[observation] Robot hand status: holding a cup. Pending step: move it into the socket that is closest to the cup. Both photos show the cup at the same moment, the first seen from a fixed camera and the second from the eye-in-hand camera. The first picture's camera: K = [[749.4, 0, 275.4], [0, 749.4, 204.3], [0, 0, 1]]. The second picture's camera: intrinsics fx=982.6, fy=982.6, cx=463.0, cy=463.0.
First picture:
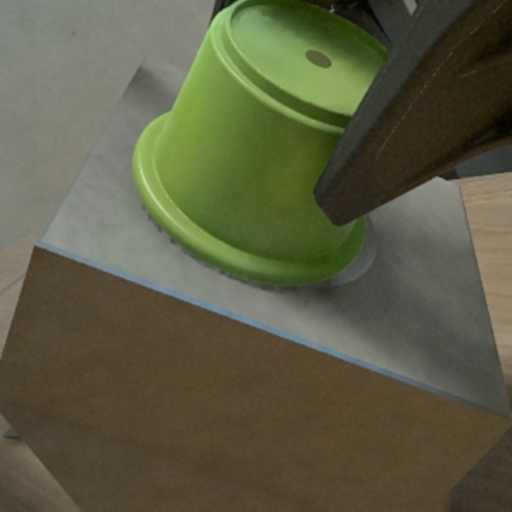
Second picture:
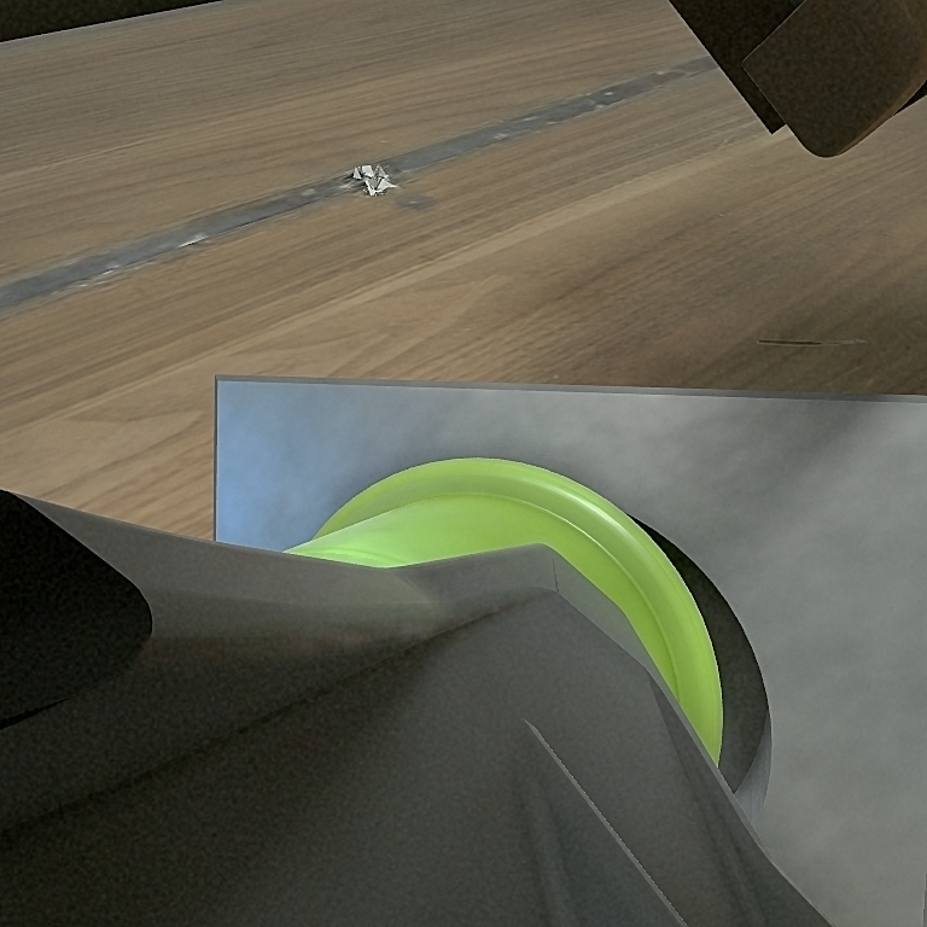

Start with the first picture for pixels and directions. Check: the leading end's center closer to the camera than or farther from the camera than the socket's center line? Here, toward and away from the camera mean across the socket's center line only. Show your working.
The first picture: leading end at x=251, y=192, socket at x=266, y=197
The second picture: leading end at x=483, y=691, socket at x=521, y=725
Let g be the gap along the axis, d the offset away from the first picture's camera, and s the offset to the right in the first picture
s ≈ -3.4 mm
In the first picture it looks -0.4 mm out along the axis: 0.84 g + 0.53 d + 0.01 s = -0.4
In the second picture it looks -5.3 mm across the axis (right is positive): 0.92 d + 0.39 s = -5.3
Solving: g = 2.3 mm, d = -4.3 mm
So: Closer
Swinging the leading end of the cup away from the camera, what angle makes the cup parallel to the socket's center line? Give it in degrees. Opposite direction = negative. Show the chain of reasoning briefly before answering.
Leading end at x=251, y=192
30 mm back along its center line: x=309, y=76
If it were straight, that would be at x=311, y=69
The difference has a component of 5.7 px closer to the camera
At about 2.1 px/mm, that's 5.7 / 2.1 = 2.7 mm
Its back end leans asin(2.7 / 30) = 5° that way, so its leading end points farther from the camera
So: -5
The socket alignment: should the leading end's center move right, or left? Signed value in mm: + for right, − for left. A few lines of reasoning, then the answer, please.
Leading end at x=251, y=192, socket at x=266, y=197
Gap along the axis ≈ 2.3 mm
Pushed straight in, it lands at x=247, y=200
Its miss has a component of 16.1 px left
Scale that way ≈ 4.73 px/mm
Offset = 16.1 / 4.73 = 3.4 mm
So: 3.4
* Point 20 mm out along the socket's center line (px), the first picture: x=305, y=122
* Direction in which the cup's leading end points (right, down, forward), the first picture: [-0.37, 0.70, 0.61]
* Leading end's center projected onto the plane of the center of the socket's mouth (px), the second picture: x=488, y=685
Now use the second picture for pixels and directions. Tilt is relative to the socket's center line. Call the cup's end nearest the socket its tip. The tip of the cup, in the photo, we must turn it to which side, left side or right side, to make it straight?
left
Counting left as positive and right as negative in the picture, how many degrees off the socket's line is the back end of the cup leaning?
5°
